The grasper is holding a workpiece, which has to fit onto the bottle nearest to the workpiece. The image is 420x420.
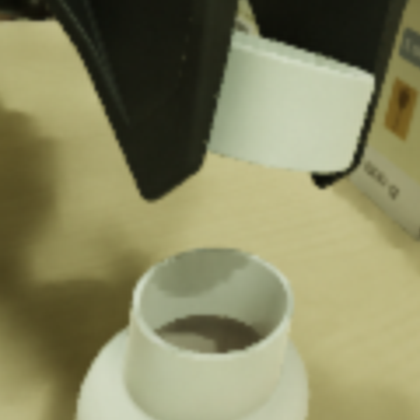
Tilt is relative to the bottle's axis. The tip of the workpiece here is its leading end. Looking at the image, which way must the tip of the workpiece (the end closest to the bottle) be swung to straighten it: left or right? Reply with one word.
right
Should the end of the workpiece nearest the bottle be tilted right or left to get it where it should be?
right
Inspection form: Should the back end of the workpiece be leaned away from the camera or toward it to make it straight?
The back end should be leaned 15.3° toward the camera.
